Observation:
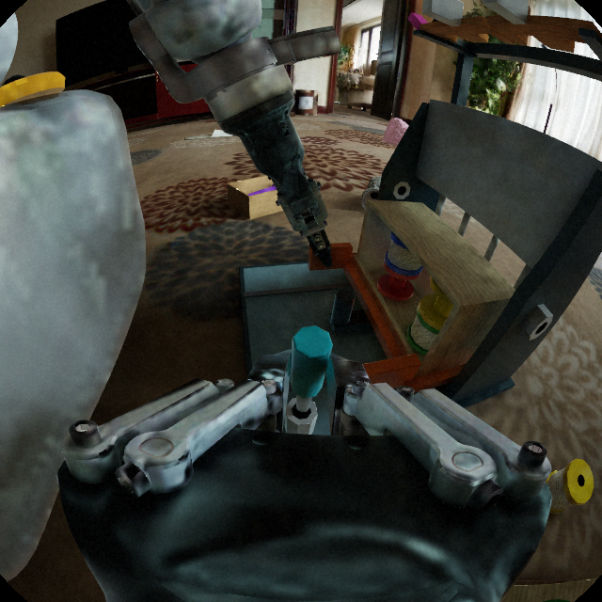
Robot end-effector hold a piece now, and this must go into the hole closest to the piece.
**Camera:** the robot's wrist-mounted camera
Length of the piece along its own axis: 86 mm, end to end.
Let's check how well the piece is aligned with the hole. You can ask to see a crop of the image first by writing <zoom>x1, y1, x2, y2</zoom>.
<zoom>260, 360, 360, 460</zoom>
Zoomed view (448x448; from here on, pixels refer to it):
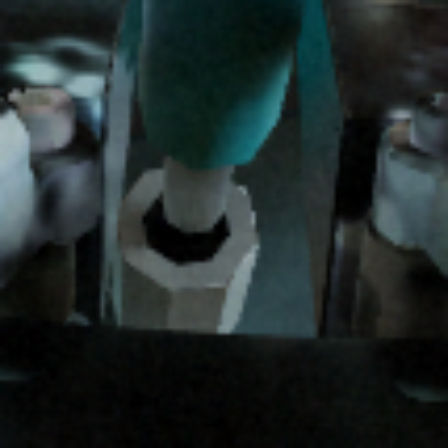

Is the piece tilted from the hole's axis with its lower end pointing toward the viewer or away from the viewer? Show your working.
Lower end at [191, 218]
50 mm back along its center line: [212, 76]
If it were straight, that would be at [214, 46]
The difference has a component of 29.2 px toward the viewer
At about 6.78 px/mm, that's 29.2 / 6.78 = 4.3 mm
Its rear end leans asin(4.3 / 50) = 5° that way, so its lower end points away from the viewer
Answer: Away
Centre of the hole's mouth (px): [186, 225]
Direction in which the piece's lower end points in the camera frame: [-0.05, 0.68, 0.74]
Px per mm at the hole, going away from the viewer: 5.6
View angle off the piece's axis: 21°
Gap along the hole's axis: 2.0 mm
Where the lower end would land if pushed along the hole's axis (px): [190, 223]
